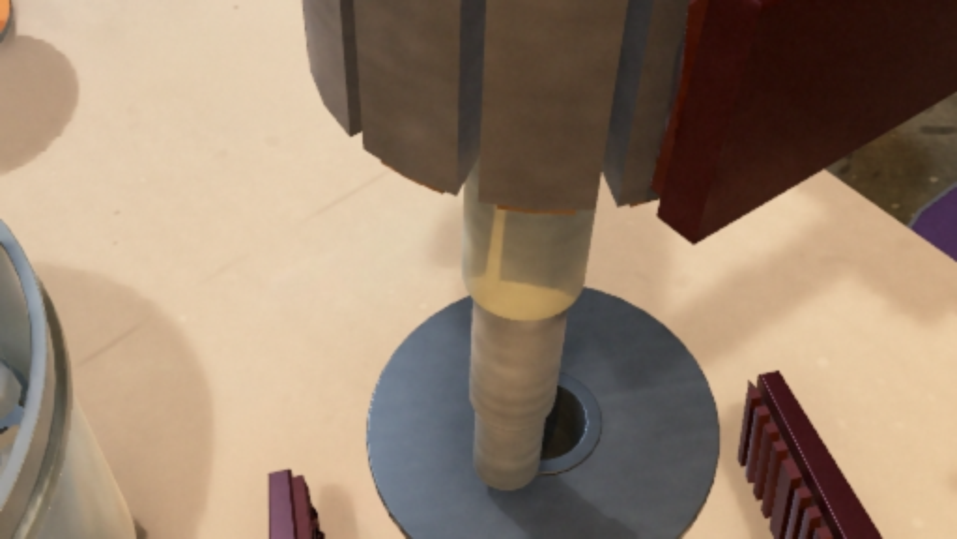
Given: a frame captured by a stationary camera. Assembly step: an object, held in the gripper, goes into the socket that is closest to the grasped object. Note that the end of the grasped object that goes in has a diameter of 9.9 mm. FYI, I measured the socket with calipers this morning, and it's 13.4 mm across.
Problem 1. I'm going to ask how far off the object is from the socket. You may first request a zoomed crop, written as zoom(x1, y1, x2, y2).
zoom(370, 259, 650, 539)
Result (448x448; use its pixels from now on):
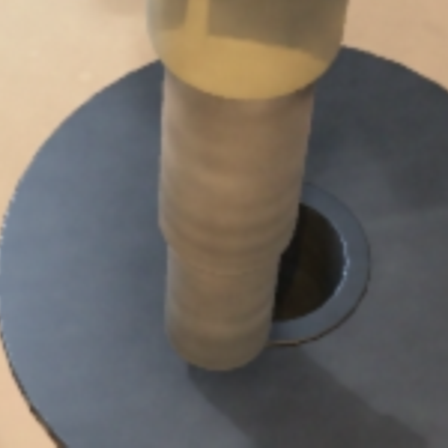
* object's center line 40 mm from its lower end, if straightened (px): [205, 82]
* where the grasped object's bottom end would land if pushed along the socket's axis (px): [217, 336]
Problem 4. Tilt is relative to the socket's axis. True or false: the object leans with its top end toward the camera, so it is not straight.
False
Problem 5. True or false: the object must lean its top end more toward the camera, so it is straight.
True
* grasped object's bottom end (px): [216, 329]
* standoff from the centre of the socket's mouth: 1 mm
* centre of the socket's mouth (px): [274, 258]
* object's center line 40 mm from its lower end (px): [241, 63]
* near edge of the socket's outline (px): [276, 321]
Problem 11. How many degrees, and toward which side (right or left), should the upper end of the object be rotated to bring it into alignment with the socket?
4.0° to the left
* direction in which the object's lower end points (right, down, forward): [-0.03, 0.65, 0.76]
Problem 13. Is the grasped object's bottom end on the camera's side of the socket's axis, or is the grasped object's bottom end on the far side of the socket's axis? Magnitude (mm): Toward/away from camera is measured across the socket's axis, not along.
camera's side, 8 mm
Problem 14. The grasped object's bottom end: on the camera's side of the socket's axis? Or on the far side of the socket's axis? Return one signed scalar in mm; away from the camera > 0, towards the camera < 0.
-8
